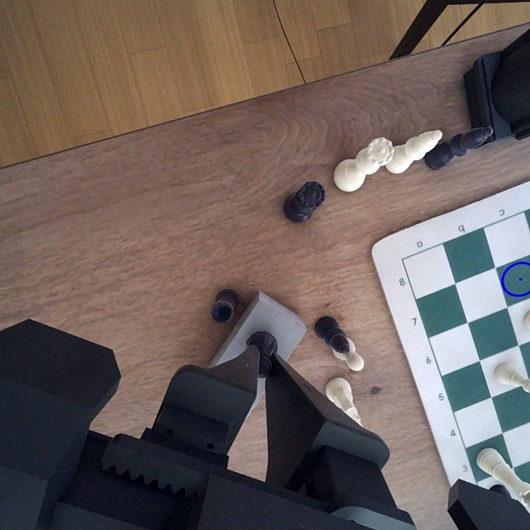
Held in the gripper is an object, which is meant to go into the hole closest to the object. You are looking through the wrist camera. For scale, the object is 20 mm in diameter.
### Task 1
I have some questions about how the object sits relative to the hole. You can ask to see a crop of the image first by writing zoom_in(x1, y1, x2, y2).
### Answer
zoom_in(210, 310, 310, 410)
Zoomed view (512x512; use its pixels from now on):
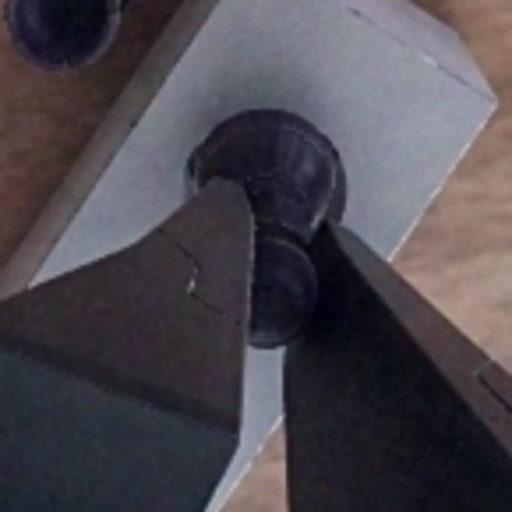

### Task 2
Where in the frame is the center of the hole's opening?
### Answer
(264, 191)

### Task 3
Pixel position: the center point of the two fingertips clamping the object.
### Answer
(279, 227)

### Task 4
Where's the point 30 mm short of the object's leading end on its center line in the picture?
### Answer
(266, 318)

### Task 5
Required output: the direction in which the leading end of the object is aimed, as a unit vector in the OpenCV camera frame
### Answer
[-0.02, -0.24, 0.97]

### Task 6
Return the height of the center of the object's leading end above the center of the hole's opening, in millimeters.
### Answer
4 mm

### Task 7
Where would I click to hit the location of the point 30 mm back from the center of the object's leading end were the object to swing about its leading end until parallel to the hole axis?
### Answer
(270, 280)

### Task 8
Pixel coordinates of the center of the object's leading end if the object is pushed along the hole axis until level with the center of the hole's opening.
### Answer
(264, 160)

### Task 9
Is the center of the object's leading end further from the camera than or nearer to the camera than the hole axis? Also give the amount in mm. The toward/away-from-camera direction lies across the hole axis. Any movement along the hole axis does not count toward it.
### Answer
nearer, 5 mm

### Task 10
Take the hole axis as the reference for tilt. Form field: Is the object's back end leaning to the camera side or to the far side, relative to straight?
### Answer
The back end leans 9° to the far side.

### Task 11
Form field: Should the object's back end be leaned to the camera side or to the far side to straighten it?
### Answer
The back end should be leaned 9° to the camera side.
